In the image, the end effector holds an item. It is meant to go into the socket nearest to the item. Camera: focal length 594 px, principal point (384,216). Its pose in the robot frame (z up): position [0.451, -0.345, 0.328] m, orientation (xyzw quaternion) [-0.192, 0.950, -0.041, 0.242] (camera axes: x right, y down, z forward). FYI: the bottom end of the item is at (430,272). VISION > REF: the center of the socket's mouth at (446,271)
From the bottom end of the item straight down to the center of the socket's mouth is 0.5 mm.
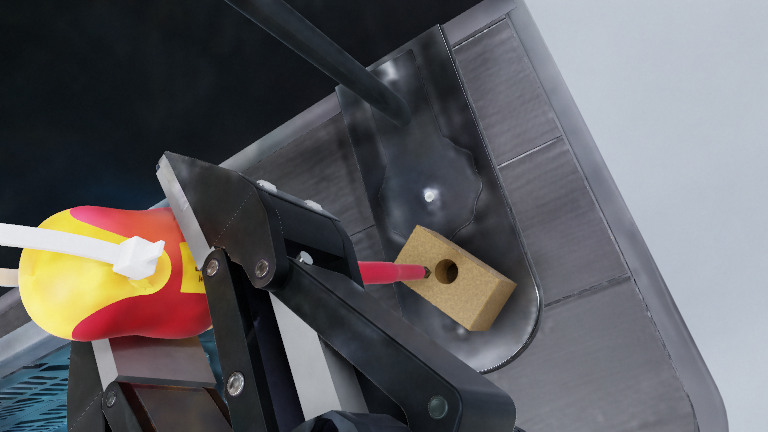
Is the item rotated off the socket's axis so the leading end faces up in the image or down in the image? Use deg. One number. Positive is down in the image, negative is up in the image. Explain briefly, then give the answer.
Leading end at (430,272)
50 mm back along its center line: (387,273)
If it were straight, that would be at (387,262)
The difference has a component of 10.5 px down in the image
At about 2.33 px/mm, that's 10.5 / 2.33 = 4.5 mm
Its rear end leans asin(4.5 / 50) = 5° that way, so its leading end points up in the image
So: -5
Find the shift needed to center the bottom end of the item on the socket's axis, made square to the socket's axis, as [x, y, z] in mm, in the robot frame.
[-7.4, -3.6, 0.0]
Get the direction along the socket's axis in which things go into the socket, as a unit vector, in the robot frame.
[0.00, 0.00, -1.00]
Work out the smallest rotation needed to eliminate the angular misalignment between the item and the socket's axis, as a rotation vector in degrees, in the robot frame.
[5, 2, 0]
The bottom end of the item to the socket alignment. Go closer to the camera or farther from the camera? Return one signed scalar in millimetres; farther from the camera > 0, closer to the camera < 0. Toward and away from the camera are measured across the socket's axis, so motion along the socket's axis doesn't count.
-7.9
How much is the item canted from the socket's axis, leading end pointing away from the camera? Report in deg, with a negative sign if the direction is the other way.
1
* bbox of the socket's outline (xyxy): [434, 259, 458, 284]
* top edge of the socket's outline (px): (449,259)
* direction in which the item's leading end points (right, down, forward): [0.44, 0.08, 0.89]
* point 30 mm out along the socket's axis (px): (423,265)
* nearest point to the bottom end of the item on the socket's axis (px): (445,271)
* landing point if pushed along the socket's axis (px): (430,272)
